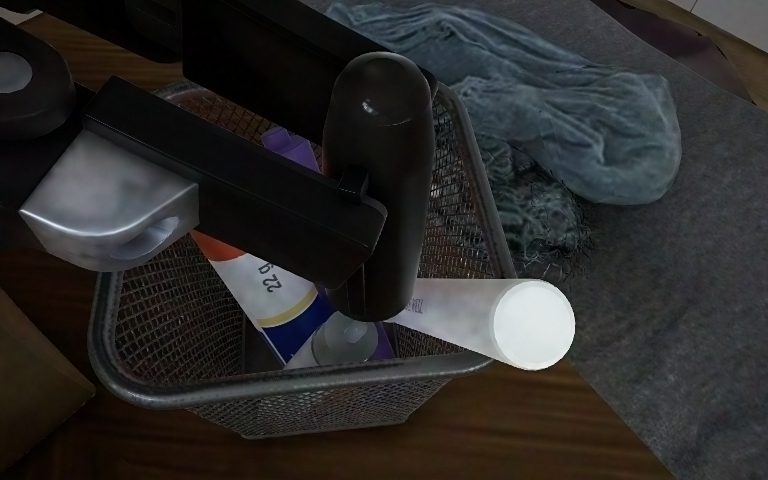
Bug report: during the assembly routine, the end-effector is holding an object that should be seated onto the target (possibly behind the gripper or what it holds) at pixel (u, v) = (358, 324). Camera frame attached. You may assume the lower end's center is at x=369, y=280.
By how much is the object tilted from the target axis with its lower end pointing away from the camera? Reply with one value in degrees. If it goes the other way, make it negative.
1

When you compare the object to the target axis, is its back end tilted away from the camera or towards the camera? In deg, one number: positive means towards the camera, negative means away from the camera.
1

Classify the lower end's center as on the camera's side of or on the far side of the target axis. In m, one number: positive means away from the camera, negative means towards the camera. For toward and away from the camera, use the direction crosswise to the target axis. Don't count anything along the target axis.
0.000

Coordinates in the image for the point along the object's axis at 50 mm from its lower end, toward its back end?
x=381, y=89

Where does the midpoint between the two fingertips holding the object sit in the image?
x=383, y=190

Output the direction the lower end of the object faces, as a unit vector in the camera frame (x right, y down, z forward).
[-0.05, 0.54, 0.84]

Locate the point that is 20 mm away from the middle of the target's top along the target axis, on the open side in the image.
x=359, y=283

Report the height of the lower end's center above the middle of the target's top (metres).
0.022 m

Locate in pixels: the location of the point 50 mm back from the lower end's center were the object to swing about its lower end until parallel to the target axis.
x=381, y=82

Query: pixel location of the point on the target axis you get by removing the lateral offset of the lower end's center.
x=360, y=278

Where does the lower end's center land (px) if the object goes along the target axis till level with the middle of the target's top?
x=367, y=326

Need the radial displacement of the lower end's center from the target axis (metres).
0.002 m
